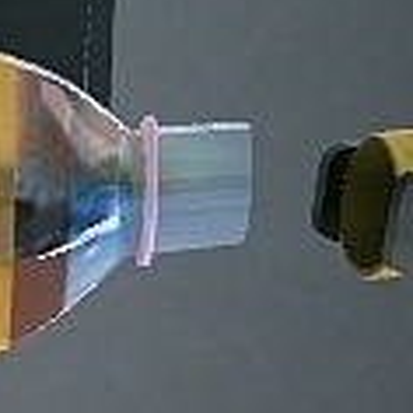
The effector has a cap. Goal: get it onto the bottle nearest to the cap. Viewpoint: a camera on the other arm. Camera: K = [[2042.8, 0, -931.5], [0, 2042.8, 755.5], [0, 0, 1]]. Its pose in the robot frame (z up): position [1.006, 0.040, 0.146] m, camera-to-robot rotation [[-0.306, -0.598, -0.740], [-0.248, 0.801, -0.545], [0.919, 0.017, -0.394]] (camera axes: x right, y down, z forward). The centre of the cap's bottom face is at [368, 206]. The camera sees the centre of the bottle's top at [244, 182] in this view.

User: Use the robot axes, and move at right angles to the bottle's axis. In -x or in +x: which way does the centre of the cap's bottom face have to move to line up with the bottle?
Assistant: +x

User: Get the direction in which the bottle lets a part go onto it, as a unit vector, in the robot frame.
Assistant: [0.00, 0.00, -1.00]

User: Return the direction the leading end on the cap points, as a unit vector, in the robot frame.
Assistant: [0.13, 0.18, -0.98]

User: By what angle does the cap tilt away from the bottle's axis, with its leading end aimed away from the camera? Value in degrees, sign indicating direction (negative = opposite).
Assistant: -13

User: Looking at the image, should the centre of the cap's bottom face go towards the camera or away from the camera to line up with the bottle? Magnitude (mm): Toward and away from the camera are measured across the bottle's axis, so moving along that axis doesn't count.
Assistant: Hard to tell from this view: probably between 17 mm towards and 10 mm away. A closer look or another angle would help.

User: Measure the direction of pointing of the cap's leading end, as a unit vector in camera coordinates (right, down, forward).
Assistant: [-0.98, 0.05, 0.19]

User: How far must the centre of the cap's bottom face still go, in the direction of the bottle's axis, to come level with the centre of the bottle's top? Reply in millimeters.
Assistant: 25 mm

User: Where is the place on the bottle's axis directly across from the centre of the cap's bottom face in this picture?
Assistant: [371, 172]

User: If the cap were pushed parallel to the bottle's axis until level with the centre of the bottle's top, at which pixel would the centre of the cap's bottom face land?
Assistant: [242, 216]
